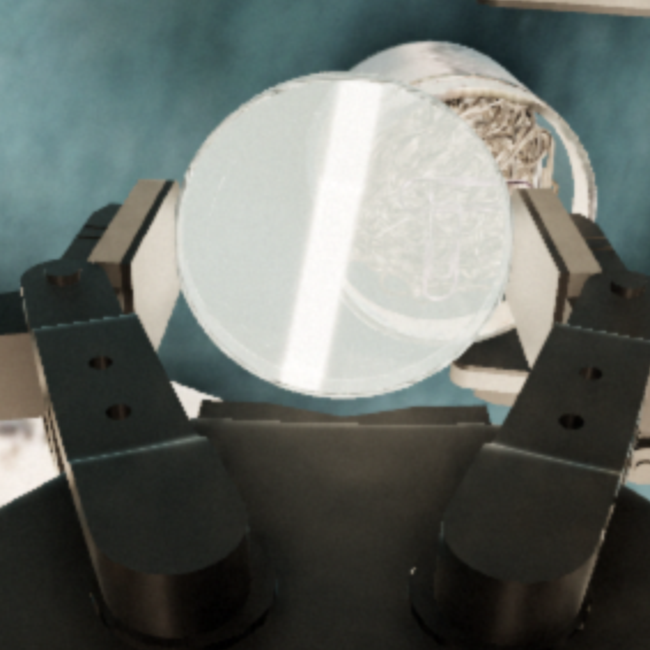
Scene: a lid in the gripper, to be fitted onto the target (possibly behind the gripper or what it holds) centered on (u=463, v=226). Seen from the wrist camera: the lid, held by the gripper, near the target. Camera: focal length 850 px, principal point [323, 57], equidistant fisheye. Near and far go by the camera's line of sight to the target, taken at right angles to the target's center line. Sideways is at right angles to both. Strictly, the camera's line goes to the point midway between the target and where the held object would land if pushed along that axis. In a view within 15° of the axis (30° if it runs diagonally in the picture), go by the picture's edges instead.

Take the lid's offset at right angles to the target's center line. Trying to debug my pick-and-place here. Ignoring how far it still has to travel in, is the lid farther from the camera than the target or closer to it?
Closer
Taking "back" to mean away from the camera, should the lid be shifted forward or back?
back
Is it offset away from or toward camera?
Toward
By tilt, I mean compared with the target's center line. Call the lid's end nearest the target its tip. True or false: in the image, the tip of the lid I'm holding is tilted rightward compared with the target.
True
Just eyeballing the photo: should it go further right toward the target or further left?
It should go further right.
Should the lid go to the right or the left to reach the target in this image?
The right
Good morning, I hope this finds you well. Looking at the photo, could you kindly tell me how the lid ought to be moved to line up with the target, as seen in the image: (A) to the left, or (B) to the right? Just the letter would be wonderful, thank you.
B
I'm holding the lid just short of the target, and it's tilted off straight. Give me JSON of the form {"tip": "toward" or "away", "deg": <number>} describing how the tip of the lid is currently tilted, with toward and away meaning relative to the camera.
{"tip": "away", "deg": 10}
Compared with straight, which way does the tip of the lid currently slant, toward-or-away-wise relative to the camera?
Away from the camera
